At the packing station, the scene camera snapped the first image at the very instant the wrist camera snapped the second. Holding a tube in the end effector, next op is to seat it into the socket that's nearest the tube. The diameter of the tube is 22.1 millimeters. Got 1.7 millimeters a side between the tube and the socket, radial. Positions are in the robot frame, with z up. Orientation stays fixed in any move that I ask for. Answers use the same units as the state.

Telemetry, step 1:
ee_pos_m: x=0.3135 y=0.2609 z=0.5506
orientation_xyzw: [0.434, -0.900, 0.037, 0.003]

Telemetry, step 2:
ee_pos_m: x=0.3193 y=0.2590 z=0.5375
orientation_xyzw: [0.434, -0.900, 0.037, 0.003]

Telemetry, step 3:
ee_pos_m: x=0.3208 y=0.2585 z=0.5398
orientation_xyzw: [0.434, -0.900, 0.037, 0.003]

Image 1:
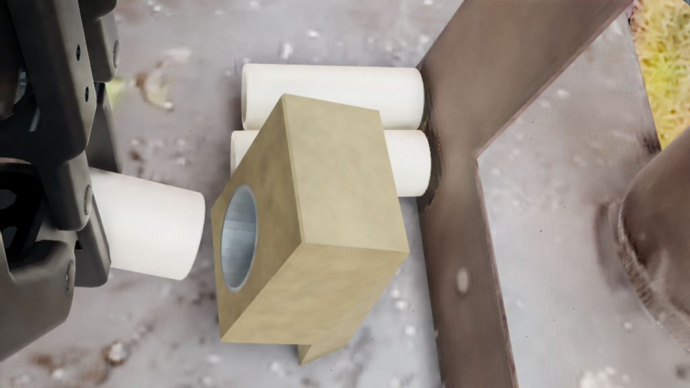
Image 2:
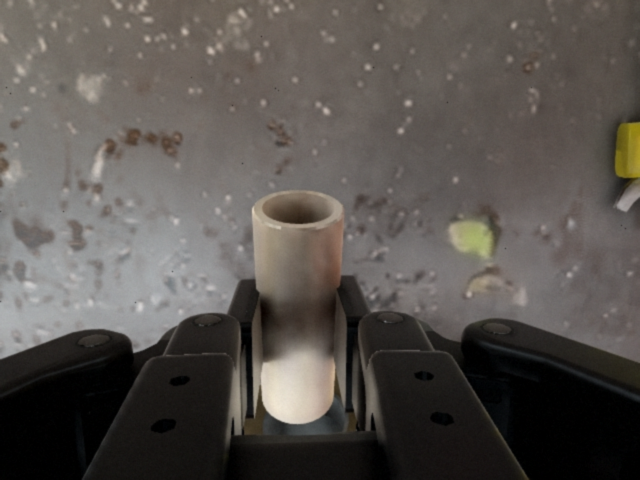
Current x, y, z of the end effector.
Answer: x=0.3208 y=0.2585 z=0.5398

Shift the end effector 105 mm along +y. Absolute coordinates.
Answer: x=0.3208 y=0.3635 z=0.5398
